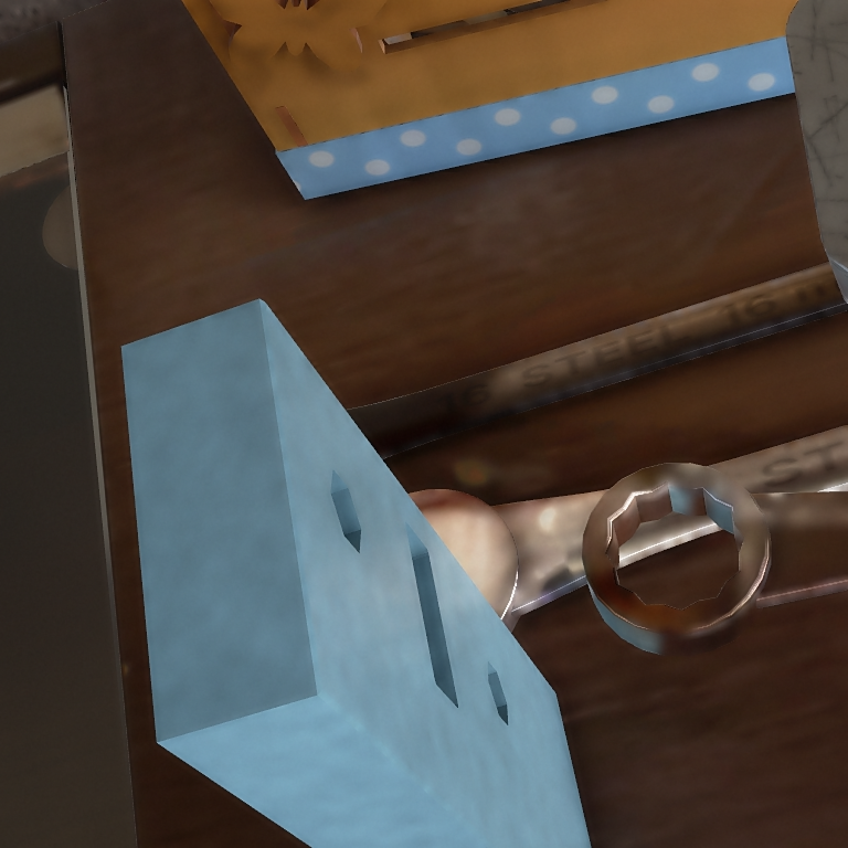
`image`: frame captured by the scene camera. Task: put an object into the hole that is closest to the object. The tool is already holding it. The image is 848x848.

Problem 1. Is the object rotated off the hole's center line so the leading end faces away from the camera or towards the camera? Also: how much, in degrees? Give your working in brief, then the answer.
If it were straight, the object would be seen about 84° from end-on
It's seen about 85° from end-on
Its back end leans 85 - 84 = 1° away from the camera, so its leading end points towards the camera
So: Towards, 1°
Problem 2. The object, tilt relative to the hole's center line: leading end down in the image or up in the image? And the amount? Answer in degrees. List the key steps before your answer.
Leading end at (585, 568)
30 mm back along its center line: (772, 548)
If it were straight, that would be at (765, 514)
The difference has a component of 34.0 px down in the image
At about 6.34 px/mm, that's 34.0 / 6.34 = 5.4 mm
Its back end leans asin(5.4 / 30) = 10° that way, so its leading end points up in the image
So: Up, 10°
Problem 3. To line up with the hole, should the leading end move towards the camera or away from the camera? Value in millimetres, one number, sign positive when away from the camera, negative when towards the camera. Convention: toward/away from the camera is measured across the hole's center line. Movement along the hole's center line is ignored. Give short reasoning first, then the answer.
Leading end at (585, 568), hole at (431, 613)
Gap along the axis ≈ 26.8 mm
Pushed straight in, it lands at (429, 615)
Its miss has a component of 2.0 px towards the camera
Scale that way ≈ 1.26 px/mm
Offset = 2.0 / 1.26 = 1.6 mm
So: +1.6
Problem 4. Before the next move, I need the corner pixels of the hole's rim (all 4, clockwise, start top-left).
(404, 519), (428, 550), (459, 709), (435, 683)
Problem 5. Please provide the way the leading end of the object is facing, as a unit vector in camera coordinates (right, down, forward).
[-0.98, 0.13, 0.17]
